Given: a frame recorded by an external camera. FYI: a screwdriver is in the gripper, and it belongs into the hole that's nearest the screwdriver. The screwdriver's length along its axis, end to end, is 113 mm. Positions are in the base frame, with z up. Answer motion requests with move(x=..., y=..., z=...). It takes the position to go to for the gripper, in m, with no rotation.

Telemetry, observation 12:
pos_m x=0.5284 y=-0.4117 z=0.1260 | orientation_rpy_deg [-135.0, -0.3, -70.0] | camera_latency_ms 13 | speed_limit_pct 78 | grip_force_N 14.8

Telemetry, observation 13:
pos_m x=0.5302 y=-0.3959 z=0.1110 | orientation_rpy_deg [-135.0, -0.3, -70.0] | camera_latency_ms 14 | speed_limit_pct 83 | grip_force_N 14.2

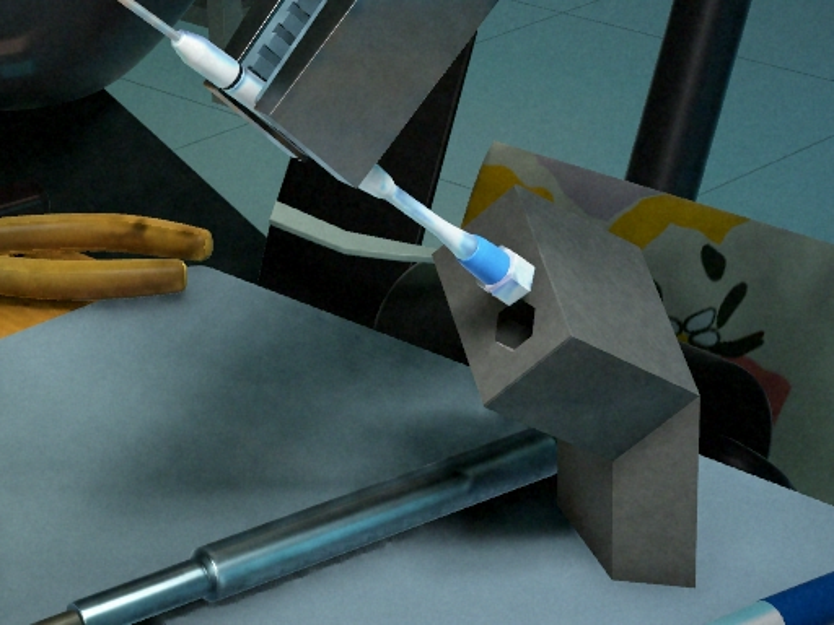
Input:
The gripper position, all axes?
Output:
x=0.5302 y=-0.3959 z=0.1110
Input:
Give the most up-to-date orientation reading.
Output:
[-135.0, -0.3, -70.0]
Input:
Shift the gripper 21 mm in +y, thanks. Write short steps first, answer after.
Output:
Now at x=0.5302 y=-0.3959 z=0.1110
Move by x=0.0000 y=0.0210 z=0.0000
x: 0.5302 + 0.0000 = 0.5302
y: -0.3959 + 0.0210 = -0.3749
z: 0.1110 + 0.0000 = 0.1110
So: move(x=0.5302, y=-0.3749, z=0.1110)
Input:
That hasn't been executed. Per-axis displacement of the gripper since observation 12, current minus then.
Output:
x=0.0018 y=0.0158 z=-0.0150
